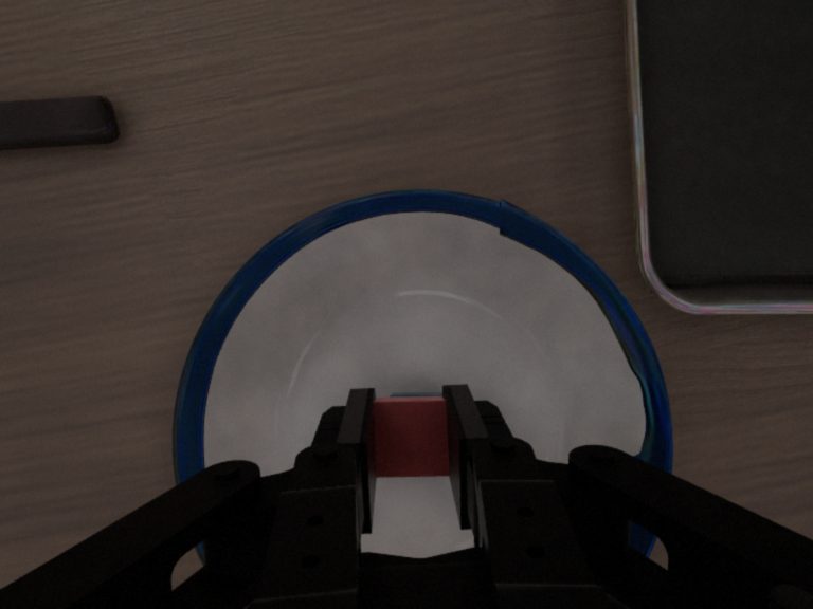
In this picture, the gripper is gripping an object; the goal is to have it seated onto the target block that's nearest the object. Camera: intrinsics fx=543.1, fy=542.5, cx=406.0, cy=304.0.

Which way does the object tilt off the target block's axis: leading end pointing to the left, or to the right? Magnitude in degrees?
1° left

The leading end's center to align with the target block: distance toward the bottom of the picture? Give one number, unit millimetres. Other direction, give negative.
0.1
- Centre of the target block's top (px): (422, 429)
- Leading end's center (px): (410, 429)
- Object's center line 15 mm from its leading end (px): (410, 436)
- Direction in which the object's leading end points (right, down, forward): [0.00, 0.11, 0.99]
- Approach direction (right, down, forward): [0.01, 0.11, 0.99]
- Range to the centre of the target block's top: 17.1 cm

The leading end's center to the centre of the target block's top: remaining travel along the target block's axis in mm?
Can't tell exactly from nearly end-on: about 0 to 4 mm. A look from the side would settle it.
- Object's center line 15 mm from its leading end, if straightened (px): (409, 436)
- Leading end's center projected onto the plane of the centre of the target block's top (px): (410, 428)
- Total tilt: 1°
